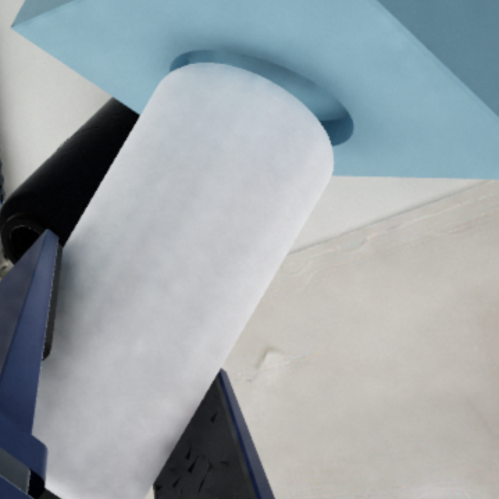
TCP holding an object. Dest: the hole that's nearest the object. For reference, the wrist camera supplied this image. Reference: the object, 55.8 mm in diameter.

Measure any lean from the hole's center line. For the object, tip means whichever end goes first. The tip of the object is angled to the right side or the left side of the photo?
It is angled to the right side.
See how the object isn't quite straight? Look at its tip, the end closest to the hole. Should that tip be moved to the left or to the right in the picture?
Left
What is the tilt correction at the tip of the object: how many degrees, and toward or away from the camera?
12° toward the camera
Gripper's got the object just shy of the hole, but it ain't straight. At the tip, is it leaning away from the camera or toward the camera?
Away
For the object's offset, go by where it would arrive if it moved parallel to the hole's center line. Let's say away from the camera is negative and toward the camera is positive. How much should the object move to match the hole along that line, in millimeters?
-5.4 mm
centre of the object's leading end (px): (246,125)
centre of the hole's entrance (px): (257,102)
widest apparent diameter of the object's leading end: 184 px
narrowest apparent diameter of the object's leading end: 98 px
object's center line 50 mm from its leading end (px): (164,265)
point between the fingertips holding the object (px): (106,340)
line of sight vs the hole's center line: 67°
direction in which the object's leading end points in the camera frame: [0.51, -0.75, 0.43]
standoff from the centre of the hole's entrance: 10.2 mm
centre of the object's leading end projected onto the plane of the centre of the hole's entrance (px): (258,95)
